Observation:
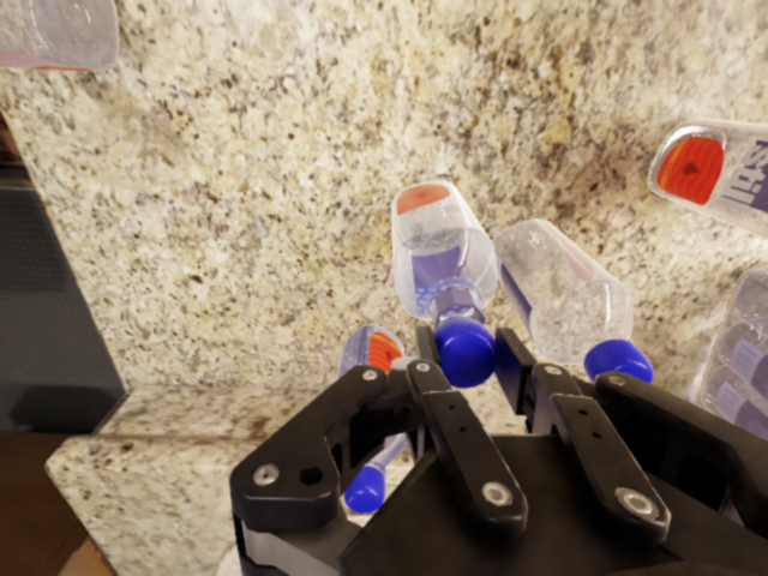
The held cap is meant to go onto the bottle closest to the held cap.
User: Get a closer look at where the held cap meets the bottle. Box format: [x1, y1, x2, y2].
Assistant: [400, 250, 540, 390]
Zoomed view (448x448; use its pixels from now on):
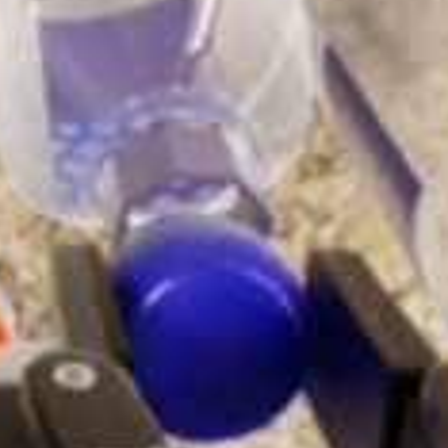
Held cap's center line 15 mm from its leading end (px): (205, 340)
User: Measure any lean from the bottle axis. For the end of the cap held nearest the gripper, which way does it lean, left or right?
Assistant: right
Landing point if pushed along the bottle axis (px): (176, 266)
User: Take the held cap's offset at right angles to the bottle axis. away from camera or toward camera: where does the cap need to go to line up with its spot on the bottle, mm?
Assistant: toward camera, 4.5 mm
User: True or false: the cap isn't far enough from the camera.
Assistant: False
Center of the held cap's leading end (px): (187, 305)
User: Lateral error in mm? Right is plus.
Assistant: -3.6 mm
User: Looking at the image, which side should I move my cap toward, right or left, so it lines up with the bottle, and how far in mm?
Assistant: Right, 3.6 mm
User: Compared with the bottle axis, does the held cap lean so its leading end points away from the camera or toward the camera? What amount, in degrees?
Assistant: Away, 20°
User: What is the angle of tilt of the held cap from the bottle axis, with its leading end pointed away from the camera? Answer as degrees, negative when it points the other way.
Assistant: 20
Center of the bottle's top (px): (192, 239)
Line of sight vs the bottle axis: 37°
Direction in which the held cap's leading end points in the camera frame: [0.03, -0.17, 0.99]
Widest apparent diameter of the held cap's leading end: 201 px
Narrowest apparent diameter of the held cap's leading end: 189 px
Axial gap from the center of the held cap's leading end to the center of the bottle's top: 10.2 mm
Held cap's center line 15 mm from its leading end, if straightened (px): (205, 372)
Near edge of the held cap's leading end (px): (157, 213)
